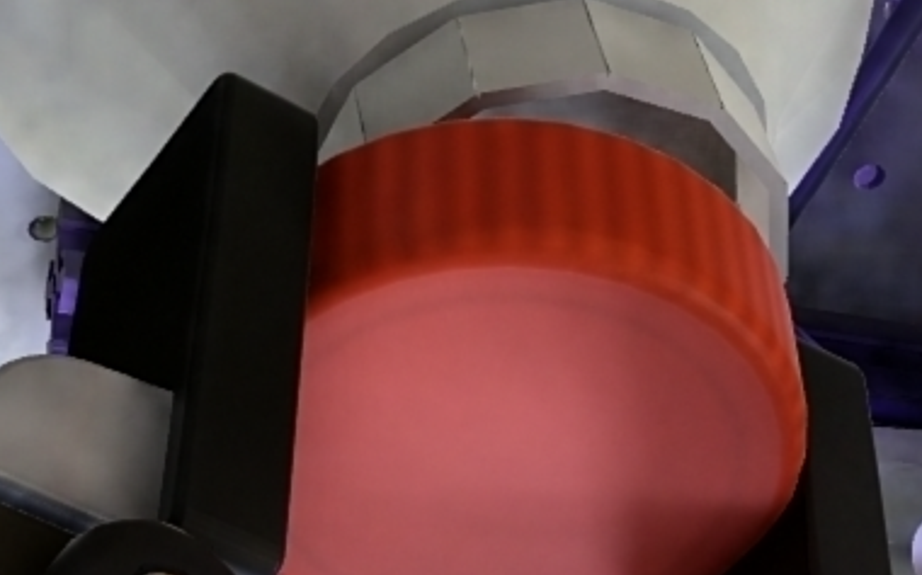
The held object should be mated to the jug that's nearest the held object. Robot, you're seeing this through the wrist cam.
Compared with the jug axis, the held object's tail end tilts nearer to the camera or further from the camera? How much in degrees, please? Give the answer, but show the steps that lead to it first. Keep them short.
If it were straight, the held object would be seen about 43° from end-on
It's seen about 45° from end-on
Its tail end leans 45 - 43 = 2° further from the camera, so its leading end points nearer to the camera
=> Further, 2 deg

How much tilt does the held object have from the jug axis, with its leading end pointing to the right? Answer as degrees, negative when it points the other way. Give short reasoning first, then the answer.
Leading end at (496,326)
10 mm back along its center line: (499,434)
If it were straight, that would be at (521,426)
The difference has a component of 22.9 px to the left
At about 15.18 px/mm, that's 22.9 / 15.18 = 1.5 mm
Its tail end leans asin(1.5 / 10) = 9° that way, so its leading end points to the right
=> 9

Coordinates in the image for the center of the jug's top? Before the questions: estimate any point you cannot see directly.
(558,272)

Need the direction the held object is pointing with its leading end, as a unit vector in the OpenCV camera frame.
[0.01, -0.64, 0.77]

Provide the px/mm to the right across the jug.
14.1

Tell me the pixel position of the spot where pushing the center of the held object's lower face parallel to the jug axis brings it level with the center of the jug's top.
(484,282)
